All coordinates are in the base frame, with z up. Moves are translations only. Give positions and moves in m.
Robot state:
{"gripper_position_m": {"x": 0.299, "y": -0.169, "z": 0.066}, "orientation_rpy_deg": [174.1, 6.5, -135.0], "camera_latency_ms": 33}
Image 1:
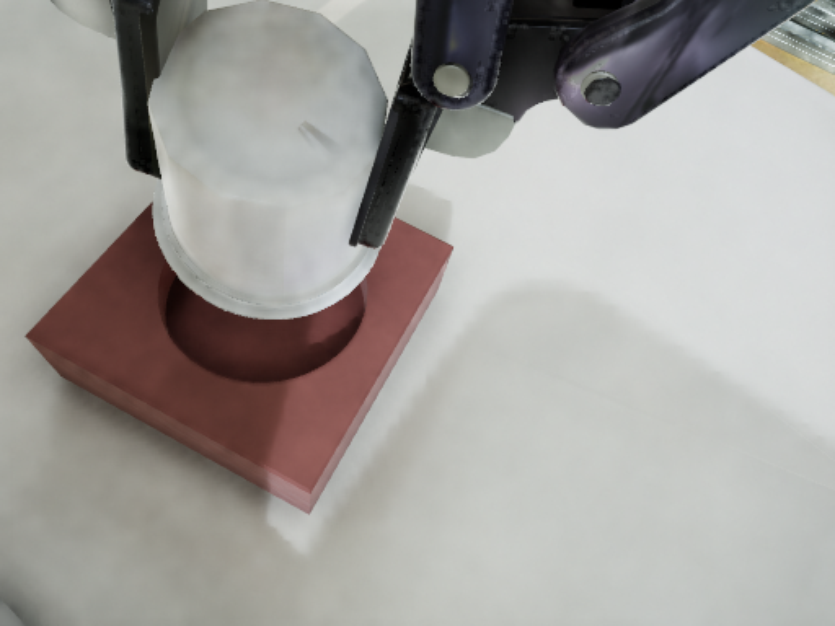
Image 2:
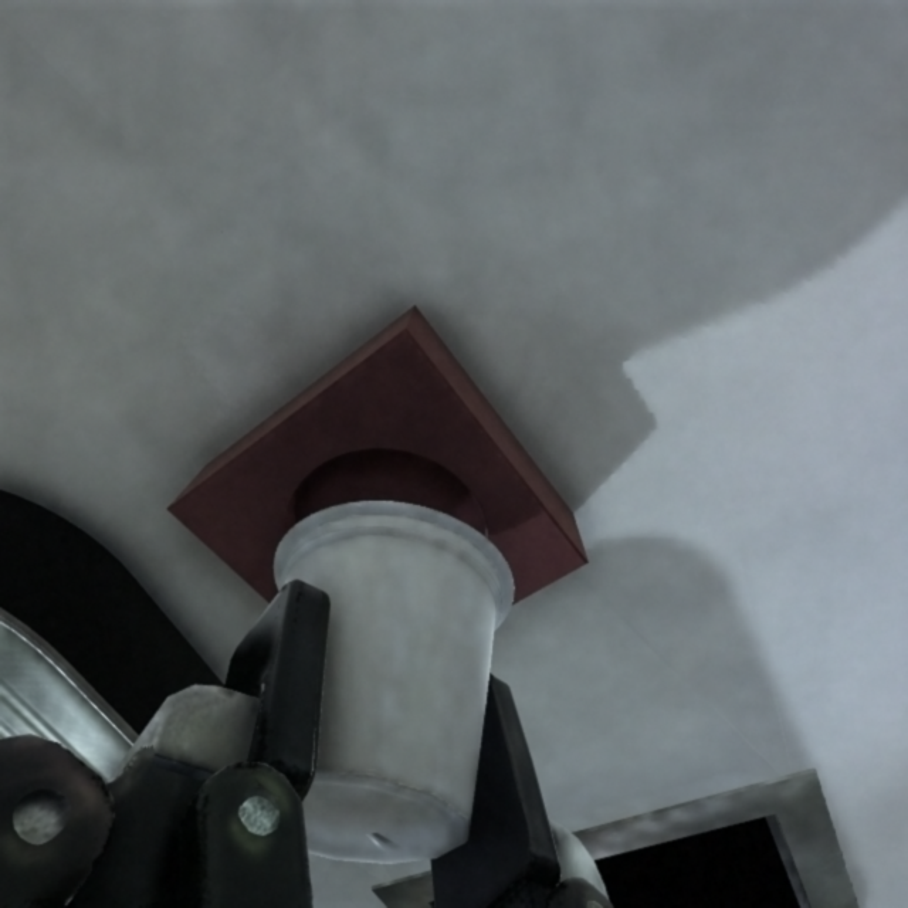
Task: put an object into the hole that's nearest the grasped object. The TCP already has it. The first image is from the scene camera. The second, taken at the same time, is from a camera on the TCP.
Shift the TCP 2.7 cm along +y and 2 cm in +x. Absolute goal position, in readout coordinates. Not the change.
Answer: {"x": 0.319, "y": -0.142, "z": 0.066}
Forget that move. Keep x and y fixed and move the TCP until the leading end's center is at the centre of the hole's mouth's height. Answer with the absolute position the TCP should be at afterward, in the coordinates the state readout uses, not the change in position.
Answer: {"x": 0.299, "y": -0.169, "z": 0.043}
